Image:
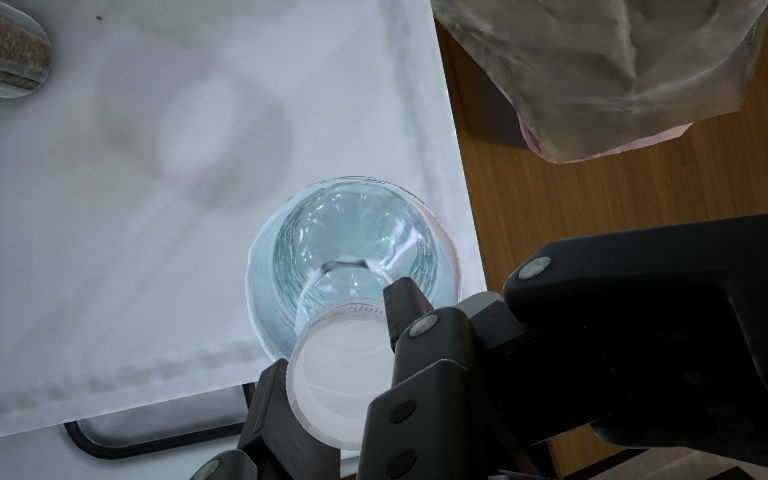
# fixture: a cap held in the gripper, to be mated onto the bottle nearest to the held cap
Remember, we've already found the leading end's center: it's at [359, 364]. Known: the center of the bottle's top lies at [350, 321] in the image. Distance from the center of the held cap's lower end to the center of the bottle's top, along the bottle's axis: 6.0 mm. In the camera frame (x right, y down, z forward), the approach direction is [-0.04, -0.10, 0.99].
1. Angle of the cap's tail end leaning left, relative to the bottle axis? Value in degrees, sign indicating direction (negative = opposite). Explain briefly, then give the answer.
Leading end at [359, 364]
10 mm back along its center line: [356, 377]
If it were straight, that would be at [359, 378]
The difference has a component of 3.1 px left
At about 5.1 px/mm, that's 3.1 / 5.1 = 0.6 mm
Its tail end leans asin(0.6 / 10) = 3° that way, so its leading end points right
Final answer: 3
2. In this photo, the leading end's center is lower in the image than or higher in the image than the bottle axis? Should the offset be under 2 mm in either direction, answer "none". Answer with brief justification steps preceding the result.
Leading end at [359, 364], bottle at [350, 321]
Gap along the axis ≈ 6.0 mm
Pushed straight on, it lands at [359, 356]
Its miss has a component of 35.1 px down in the image
Scale that way ≈ 4.47 px/mm
Offset = 35.1 / 4.47 = 7.9 mm
Final answer: Lower
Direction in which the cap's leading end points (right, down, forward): [0.02, -0.08, 1.00]
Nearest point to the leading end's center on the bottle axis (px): [350, 327]
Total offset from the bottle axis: 8.1 mm
